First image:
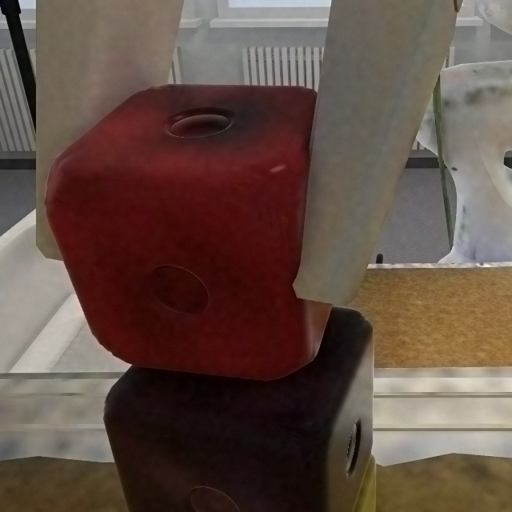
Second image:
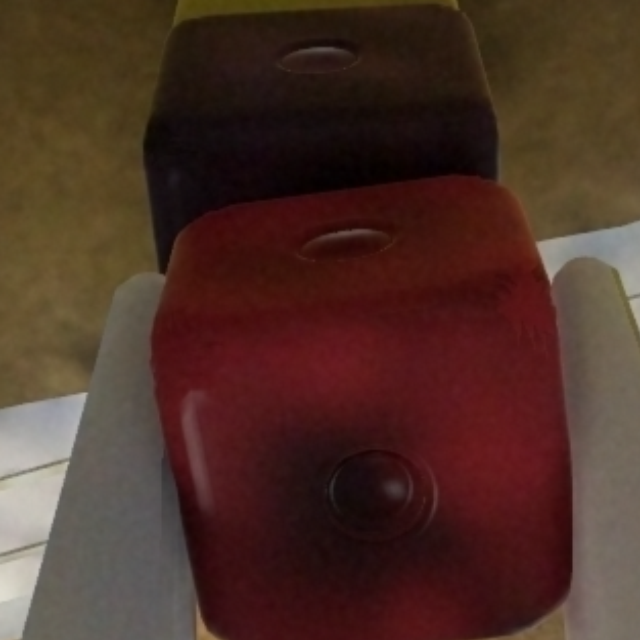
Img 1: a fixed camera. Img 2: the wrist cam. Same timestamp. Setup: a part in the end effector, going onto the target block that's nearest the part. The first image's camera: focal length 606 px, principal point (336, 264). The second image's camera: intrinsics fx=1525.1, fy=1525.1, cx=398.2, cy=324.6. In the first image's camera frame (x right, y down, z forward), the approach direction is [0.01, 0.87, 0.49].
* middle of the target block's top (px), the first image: (248, 346)
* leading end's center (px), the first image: (236, 308)
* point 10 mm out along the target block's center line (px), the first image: (243, 295)
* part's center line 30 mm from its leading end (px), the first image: (203, 142)
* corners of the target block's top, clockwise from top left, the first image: (202, 281), (372, 306), (316, 441), (97, 395)
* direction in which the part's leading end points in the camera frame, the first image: [0.05, 0.81, 0.59]
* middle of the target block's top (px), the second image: (328, 283)
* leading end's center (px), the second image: (365, 336)
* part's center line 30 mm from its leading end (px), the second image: (374, 479)
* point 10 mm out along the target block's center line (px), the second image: (327, 333)
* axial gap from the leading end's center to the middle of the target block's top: 4 mm
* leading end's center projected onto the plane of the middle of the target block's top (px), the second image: (365, 314)
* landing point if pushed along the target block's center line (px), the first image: (238, 329)
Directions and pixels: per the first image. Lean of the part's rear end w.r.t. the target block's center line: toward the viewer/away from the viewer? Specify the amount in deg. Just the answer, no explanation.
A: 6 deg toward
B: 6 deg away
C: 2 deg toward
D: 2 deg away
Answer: A
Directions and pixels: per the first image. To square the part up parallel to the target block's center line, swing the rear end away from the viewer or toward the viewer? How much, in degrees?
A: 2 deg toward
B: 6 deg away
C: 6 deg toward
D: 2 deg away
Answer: B
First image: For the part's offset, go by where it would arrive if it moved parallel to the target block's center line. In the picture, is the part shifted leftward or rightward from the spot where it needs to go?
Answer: It's shifted leftward.
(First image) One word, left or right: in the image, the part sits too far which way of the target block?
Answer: left
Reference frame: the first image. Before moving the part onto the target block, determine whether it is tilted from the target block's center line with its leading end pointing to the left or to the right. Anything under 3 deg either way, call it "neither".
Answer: right
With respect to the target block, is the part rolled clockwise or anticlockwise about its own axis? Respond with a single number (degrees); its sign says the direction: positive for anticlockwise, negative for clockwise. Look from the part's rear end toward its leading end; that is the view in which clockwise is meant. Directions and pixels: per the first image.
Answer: 5
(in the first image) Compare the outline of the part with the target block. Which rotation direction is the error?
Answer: Counterclockwise
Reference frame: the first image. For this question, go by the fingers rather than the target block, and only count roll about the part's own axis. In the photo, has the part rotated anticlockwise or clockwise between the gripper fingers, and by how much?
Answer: It has rotated 6° anticlockwise between the fingers.
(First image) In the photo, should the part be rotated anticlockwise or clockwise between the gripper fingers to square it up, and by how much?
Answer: It should be rotated 6° clockwise between the fingers.
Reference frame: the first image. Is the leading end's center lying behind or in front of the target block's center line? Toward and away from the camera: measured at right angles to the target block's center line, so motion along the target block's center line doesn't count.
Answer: behind
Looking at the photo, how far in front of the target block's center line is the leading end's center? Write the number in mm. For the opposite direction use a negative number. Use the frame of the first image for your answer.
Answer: -5
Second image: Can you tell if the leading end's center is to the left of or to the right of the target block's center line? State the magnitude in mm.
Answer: right, 4 mm
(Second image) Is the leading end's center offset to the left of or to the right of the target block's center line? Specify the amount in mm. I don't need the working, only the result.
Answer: right, 4 mm
